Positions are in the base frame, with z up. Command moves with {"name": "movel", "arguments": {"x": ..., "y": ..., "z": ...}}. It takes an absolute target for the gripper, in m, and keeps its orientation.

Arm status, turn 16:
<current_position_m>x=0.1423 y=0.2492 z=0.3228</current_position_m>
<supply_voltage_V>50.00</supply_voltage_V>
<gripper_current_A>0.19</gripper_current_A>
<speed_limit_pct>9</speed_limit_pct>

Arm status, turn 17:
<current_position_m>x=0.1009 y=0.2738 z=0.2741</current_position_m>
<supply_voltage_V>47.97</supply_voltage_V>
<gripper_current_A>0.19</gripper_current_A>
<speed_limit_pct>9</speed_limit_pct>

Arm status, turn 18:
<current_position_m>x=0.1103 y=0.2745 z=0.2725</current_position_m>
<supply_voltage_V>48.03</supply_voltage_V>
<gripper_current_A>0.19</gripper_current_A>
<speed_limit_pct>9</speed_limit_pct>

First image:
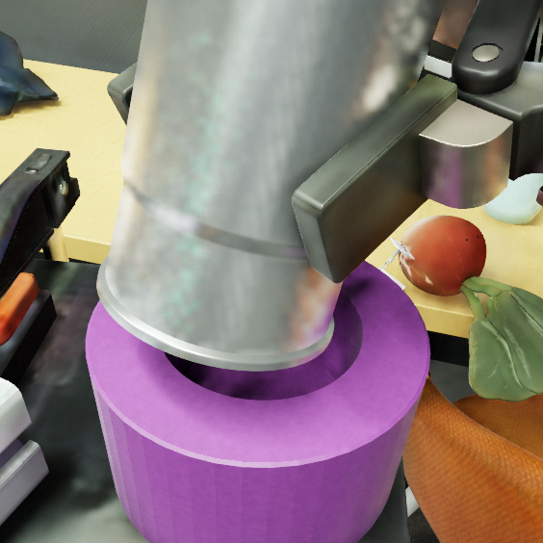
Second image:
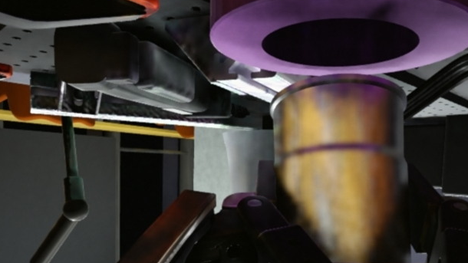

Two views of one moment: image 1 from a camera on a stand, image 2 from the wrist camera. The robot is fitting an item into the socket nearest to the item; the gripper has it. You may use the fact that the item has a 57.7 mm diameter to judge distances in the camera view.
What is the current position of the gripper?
x=0.1103 y=0.2745 z=0.2725
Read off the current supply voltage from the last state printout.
48.03 V
